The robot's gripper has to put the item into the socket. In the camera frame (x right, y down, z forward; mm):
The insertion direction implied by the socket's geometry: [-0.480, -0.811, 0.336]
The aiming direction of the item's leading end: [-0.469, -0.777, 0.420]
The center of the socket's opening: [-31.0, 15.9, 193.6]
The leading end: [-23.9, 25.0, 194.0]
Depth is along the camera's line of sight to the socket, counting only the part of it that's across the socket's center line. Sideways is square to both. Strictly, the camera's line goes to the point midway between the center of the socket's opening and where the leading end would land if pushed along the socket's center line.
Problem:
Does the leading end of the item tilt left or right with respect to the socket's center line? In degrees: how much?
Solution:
0 degrees
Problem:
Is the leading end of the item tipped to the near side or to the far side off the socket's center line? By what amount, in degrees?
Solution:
far side, 5 degrees
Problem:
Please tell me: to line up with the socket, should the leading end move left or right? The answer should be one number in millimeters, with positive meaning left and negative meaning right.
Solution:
2.2
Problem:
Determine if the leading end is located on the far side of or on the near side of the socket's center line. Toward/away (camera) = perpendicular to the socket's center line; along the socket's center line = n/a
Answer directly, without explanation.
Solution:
far side
